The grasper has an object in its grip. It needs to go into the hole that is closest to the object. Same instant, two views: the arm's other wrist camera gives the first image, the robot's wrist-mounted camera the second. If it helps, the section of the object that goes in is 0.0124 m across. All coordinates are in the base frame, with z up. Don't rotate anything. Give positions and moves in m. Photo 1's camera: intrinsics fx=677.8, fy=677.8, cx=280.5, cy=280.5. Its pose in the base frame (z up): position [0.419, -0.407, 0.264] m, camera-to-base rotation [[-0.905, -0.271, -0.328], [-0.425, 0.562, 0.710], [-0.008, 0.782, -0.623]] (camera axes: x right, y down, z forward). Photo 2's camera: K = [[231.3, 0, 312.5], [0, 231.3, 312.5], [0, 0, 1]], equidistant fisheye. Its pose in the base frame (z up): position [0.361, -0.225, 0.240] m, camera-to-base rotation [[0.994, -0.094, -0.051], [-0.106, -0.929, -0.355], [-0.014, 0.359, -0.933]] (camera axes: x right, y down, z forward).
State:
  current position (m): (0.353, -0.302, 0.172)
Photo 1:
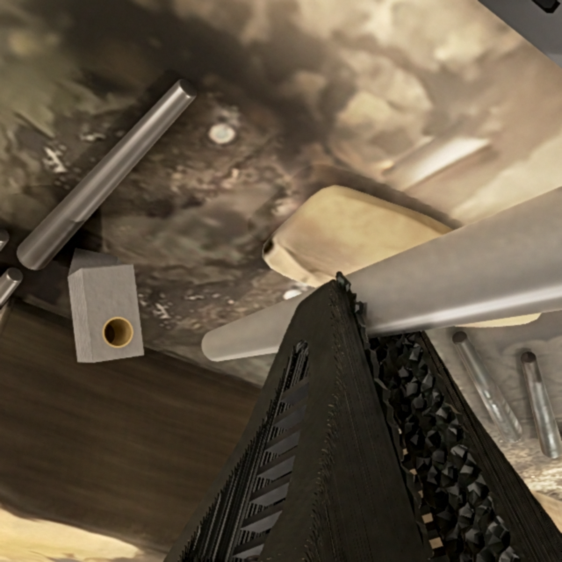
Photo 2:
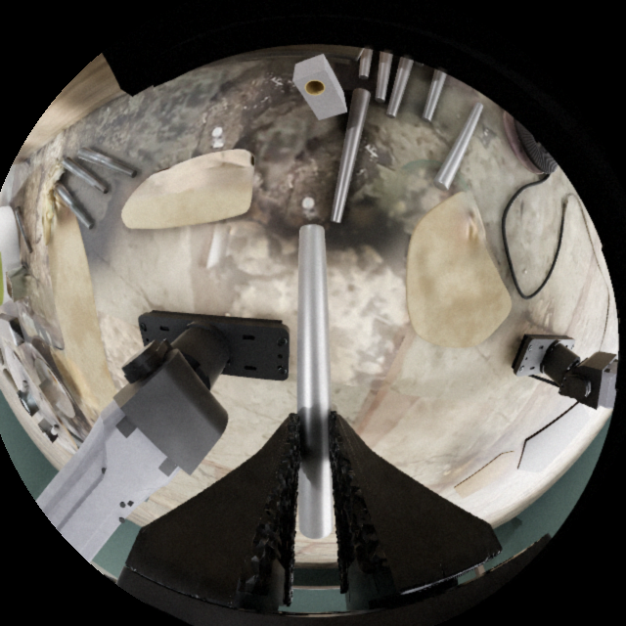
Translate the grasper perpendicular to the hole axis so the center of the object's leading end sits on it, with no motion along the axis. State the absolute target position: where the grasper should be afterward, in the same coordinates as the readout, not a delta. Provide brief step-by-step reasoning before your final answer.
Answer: Now at (0.353, -0.302, 0.172)
Move by (0.001, -0.004, -0.008)
x: 0.353 + 0.001 = 0.354
y: -0.302 - 0.004 = -0.306
z: 0.172 - 0.008 = 0.164
=> (0.354, -0.306, 0.164)

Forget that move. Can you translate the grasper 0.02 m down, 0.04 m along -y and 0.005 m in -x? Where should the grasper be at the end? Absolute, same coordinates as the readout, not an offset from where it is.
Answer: (0.348, -0.342, 0.152)
